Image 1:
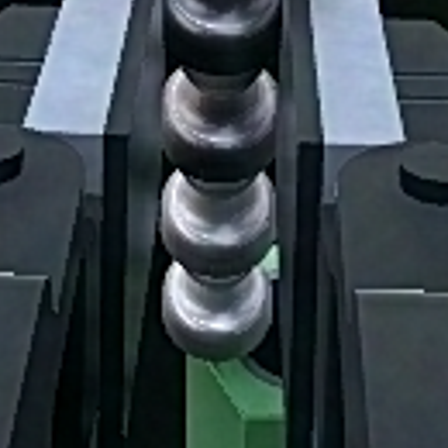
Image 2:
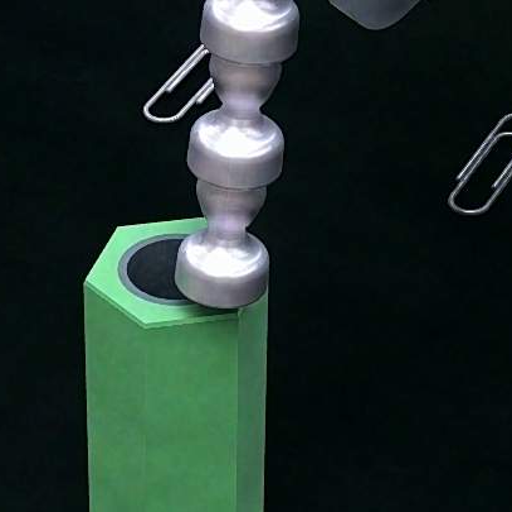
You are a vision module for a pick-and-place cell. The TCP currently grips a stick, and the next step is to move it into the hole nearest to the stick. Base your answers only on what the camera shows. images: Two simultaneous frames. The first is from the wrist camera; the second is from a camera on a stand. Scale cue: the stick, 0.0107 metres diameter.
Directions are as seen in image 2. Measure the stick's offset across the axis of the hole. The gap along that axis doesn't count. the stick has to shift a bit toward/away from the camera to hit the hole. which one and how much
away, 6.1 mm

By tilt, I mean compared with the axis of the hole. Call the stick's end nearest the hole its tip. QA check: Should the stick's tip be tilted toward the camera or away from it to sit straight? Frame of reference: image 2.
The tip should be tilted 4.1° away from the camera.

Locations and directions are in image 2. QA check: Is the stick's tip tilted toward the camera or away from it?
The tip is tilted 4.1° toward the camera.

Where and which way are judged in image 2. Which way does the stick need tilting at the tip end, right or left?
Right

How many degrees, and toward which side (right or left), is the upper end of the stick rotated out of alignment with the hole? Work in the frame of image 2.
5.1° to the right

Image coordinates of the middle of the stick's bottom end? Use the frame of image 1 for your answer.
[217, 311]

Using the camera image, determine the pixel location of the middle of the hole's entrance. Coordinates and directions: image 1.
[298, 327]

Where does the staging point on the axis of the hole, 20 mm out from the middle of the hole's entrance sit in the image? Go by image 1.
[305, 198]

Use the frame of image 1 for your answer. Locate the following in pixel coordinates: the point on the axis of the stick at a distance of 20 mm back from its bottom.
[219, 202]

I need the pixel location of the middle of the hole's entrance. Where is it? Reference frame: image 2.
[176, 269]

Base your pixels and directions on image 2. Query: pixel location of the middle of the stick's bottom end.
[220, 284]

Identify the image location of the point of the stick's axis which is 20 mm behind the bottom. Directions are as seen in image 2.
[237, 134]

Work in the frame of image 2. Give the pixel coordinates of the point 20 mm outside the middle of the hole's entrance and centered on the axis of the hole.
[176, 128]

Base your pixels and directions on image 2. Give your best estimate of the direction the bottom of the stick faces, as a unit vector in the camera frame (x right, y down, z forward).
[-0.09, 0.81, 0.58]

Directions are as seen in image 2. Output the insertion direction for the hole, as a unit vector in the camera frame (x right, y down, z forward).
[0.00, 0.77, 0.64]

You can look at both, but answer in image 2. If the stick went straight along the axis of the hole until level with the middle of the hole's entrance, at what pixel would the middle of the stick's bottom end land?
[220, 301]

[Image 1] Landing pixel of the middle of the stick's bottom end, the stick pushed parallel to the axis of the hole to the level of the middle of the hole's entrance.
[216, 326]
